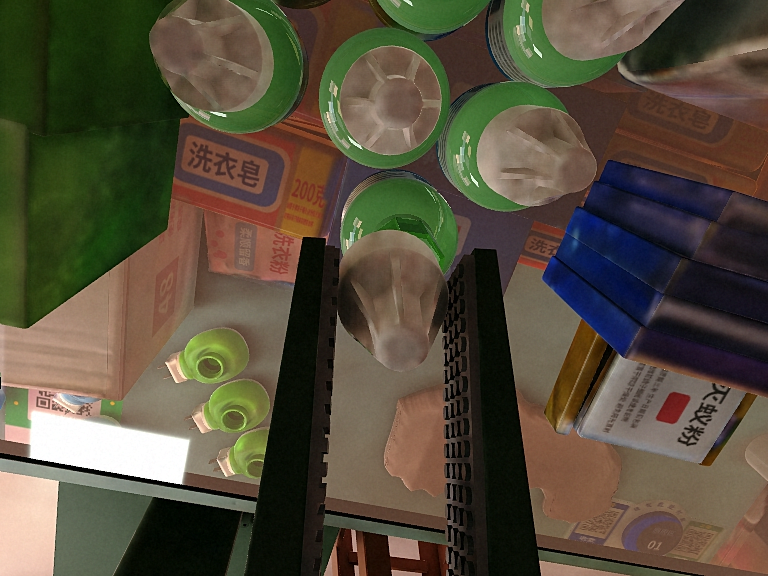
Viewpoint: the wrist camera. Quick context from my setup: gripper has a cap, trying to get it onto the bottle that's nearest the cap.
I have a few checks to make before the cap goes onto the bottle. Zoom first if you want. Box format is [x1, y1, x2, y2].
[290, 180, 490, 380]
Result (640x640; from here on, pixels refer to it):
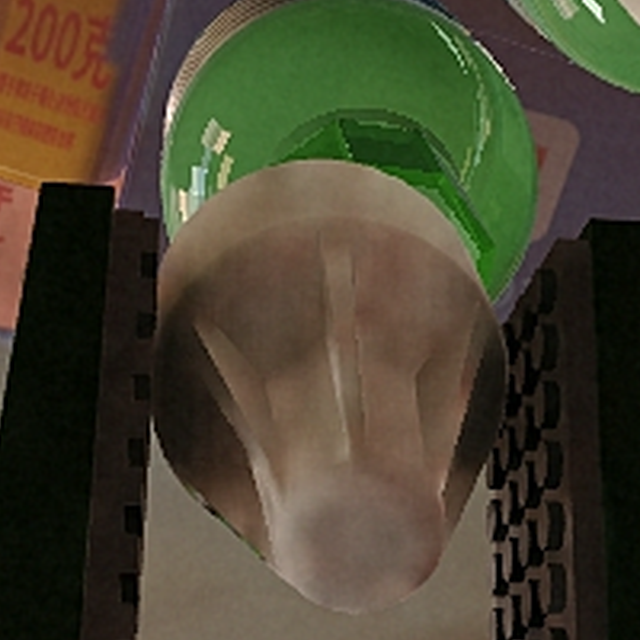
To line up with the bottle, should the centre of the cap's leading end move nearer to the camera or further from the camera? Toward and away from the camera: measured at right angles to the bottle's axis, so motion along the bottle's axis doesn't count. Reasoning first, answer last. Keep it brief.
Leading end at [316, 320], bottle at [378, 275]
Gap along the axis ≈ 12.8 mm
Pushed straight on, it lands at [305, 269]
Its miss has a component of 24.5 px nearer to the camera
Scale that way ≈ 10.48 px/mm
Offset = 24.5 / 10.48 = 2.3 mm
Answer: Further
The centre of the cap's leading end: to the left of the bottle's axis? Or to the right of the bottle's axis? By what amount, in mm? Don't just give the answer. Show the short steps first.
Leading end at [316, 320], bottle at [378, 275]
Gap along the axis ≈ 12.8 mm
Pushed straight on, it lands at [305, 269]
Its miss has a component of 68.6 px to the left
Scale that way ≈ 11.14 px/mm
Offset = 68.6 / 11.14 = 6.2 mm
Answer: 6.2 mm left
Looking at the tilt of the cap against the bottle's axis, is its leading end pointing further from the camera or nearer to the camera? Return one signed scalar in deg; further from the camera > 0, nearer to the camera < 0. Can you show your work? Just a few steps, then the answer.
If it were straight, the cap would be seen about 21° from end-on
It's seen about 20° from end-on
Its rear end leans 21 - 20 = 1° nearer to the camera, so its leading end points further from the camera
Answer: 1
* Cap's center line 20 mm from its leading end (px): [335, 415]
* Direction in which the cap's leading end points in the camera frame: [-0.06, -0.35, 0.94]
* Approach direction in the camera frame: [-0.06, -0.37, 0.93]
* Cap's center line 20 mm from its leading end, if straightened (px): [336, 422]
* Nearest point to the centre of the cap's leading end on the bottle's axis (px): [395, 326]
